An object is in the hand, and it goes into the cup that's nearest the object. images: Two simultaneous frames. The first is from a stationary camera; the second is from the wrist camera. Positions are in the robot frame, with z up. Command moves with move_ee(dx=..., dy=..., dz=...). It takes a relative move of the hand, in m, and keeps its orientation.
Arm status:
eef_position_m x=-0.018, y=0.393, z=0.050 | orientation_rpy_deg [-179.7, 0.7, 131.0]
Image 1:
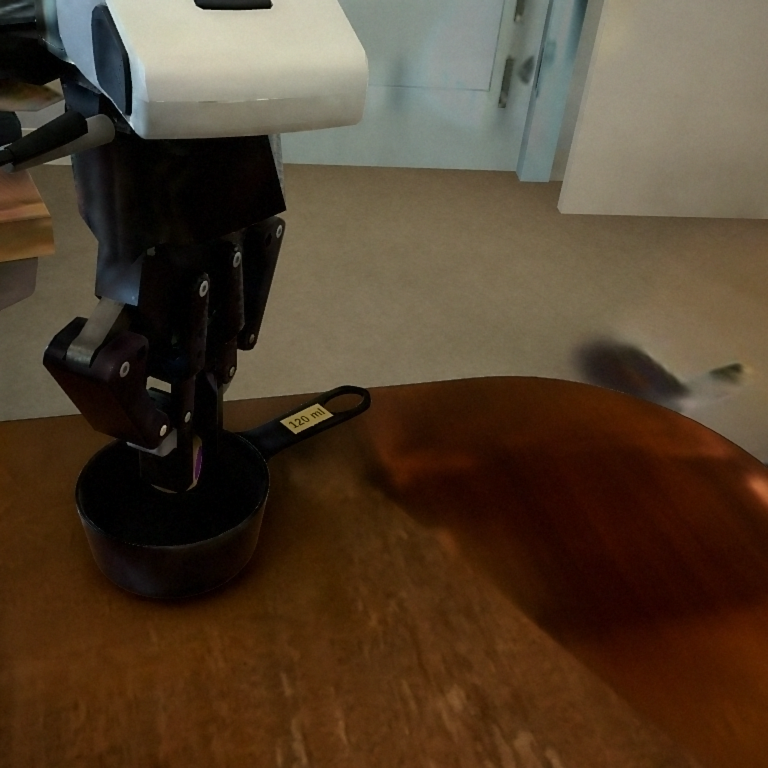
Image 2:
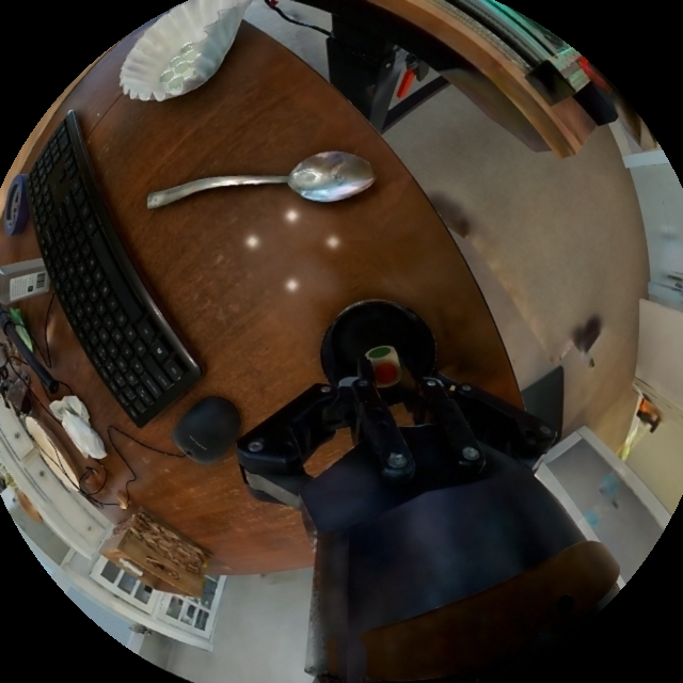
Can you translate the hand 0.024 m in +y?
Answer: move_ee(dx=0.000, dy=0.024, dz=0.000)
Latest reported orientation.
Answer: [-179.7, 0.7, 131.0]
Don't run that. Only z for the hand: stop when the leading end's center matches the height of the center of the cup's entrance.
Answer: move_ee(dx=0.000, dy=0.000, dz=-0.002)
